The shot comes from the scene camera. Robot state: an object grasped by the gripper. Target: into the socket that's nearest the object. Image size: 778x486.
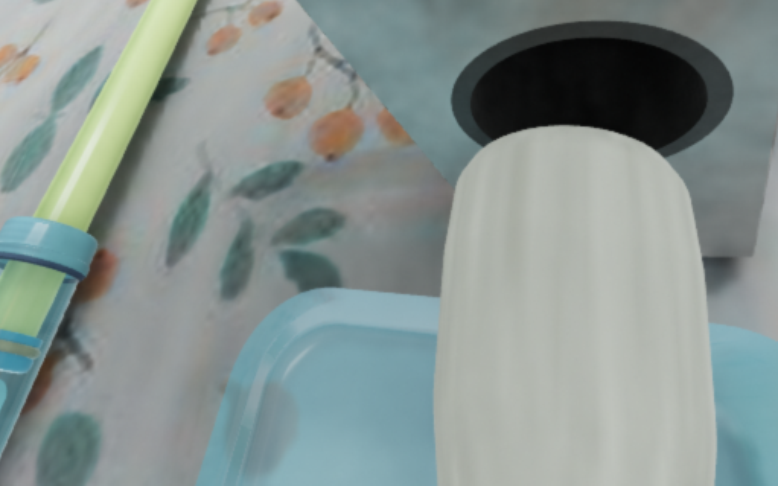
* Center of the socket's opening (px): (581, 111)
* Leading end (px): (565, 176)
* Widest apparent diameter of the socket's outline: 237 px
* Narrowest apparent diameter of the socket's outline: 125 px
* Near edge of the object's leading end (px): (562, 119)
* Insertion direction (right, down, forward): [0.15, -0.84, 0.52]
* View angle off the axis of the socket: 57°
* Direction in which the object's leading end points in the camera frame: [0.18, -0.81, 0.56]
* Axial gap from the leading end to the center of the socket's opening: 10.7 mm
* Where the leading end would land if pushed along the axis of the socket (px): (564, 114)
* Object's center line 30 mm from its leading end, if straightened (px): (568, 415)
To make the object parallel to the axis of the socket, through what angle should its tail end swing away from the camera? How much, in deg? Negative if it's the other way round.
+3
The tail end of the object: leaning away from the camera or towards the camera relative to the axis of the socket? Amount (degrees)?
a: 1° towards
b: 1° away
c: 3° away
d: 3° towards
d
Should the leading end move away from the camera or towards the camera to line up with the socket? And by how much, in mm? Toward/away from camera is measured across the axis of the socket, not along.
Towards, 0.8 mm
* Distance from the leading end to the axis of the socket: 2.5 mm
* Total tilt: 4°
